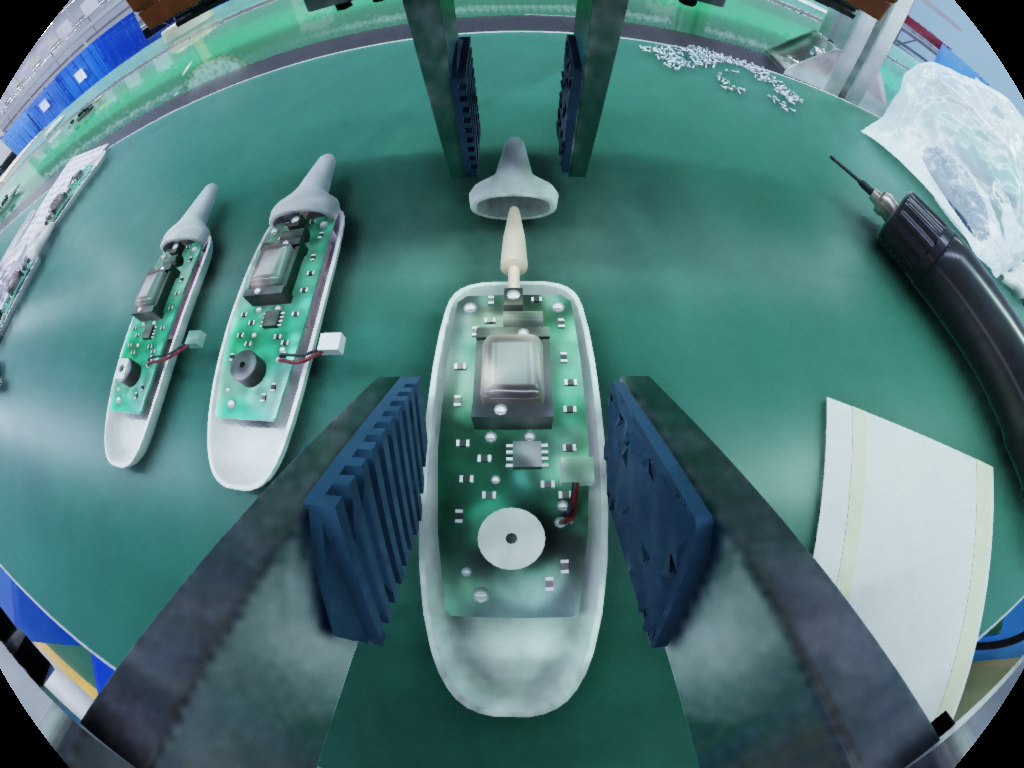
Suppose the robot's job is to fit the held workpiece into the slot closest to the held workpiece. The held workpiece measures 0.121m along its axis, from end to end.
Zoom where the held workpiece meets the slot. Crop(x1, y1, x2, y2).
crop(450, 110, 610, 270)
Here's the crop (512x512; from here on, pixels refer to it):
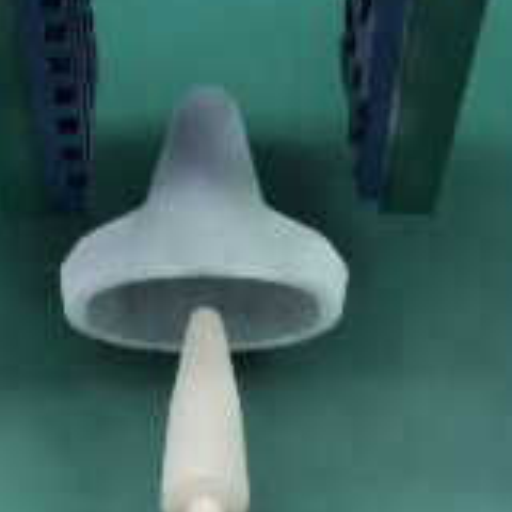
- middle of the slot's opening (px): (202, 310)
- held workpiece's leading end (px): (205, 319)
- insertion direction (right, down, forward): [0.01, -0.94, 0.35]
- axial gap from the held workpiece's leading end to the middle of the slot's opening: 3 mm
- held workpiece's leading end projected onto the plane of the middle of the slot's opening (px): (206, 293)
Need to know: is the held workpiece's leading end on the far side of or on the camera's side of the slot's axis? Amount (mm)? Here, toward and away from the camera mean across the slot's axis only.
camera's side, 2 mm
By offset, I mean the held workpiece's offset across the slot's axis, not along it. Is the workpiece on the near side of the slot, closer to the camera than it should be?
Yes
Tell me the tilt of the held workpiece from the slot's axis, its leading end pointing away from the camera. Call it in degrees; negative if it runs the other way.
+8
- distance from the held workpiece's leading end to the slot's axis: 2 mm
